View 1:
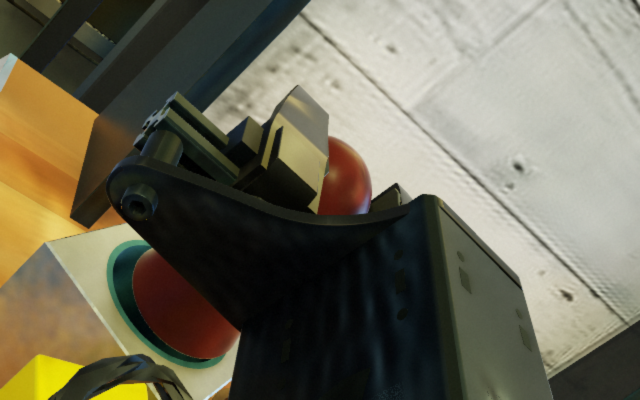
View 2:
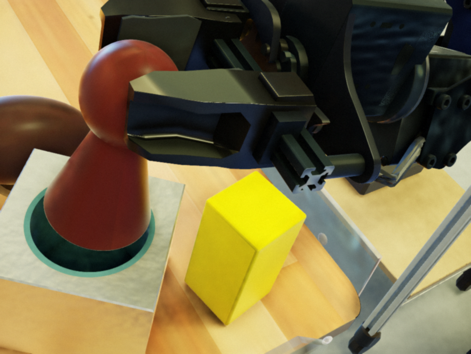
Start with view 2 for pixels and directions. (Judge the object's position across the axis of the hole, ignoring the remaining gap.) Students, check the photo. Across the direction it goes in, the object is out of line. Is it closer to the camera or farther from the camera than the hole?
Farther
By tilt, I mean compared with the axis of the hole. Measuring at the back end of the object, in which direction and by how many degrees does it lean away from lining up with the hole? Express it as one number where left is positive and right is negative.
-8°
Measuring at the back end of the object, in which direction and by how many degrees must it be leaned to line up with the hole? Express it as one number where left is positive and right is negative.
+8°
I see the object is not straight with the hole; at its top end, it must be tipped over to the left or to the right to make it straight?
It must be tipped to the left.
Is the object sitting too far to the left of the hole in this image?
No
